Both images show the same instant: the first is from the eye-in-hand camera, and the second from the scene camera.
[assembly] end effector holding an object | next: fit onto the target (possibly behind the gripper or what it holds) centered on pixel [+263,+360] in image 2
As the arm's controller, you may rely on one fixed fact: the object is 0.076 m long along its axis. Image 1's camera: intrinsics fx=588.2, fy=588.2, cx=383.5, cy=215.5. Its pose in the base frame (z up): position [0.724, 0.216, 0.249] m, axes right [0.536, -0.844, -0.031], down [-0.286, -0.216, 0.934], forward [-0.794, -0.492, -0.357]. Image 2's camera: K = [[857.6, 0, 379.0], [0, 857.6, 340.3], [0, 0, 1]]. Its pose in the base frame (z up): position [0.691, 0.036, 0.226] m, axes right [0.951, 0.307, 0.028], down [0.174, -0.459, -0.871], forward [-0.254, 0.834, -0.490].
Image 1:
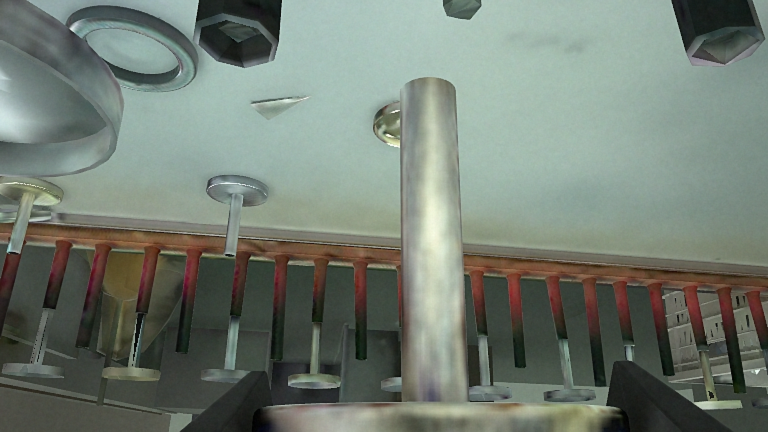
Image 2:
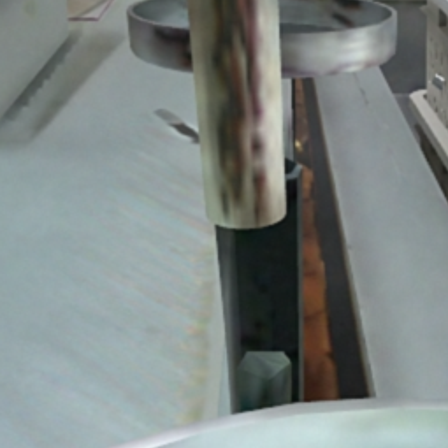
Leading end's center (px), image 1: (427, 92)
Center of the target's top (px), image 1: (462, 9)
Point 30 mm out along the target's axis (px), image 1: (464, 122)
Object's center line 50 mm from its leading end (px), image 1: (433, 319)
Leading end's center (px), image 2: (246, 212)
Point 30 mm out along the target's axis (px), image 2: (255, 181)
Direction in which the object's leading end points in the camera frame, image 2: [-0.02, 0.86, 0.52]
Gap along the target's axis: 2.23 cm
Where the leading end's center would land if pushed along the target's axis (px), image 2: (252, 337)
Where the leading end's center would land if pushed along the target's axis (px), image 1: (428, 11)
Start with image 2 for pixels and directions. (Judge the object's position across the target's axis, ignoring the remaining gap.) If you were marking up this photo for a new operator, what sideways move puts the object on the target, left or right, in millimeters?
Right, 1.6 mm
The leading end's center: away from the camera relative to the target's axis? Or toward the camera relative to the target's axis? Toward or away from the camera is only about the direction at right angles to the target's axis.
Away
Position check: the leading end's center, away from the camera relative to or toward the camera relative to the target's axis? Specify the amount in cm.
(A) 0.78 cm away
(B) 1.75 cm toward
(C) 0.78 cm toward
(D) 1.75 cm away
A
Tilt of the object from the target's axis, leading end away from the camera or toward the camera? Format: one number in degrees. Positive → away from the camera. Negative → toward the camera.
2
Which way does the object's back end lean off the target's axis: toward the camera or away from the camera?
Toward
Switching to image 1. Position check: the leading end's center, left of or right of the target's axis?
Left
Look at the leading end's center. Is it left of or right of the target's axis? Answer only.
Left
